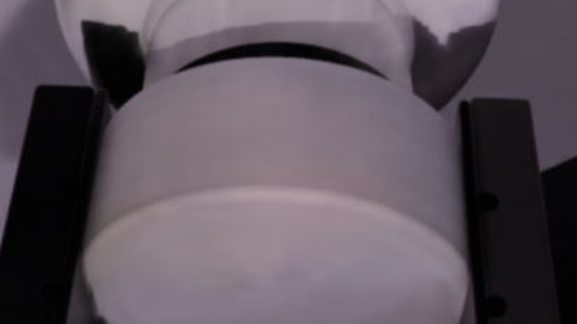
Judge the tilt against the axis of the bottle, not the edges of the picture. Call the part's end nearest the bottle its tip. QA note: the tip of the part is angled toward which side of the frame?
Right
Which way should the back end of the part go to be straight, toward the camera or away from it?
Toward the camera, by 6°.
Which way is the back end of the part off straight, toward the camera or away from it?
Away from the camera, by 6°.
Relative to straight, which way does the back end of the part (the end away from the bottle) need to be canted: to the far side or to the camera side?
Camera side
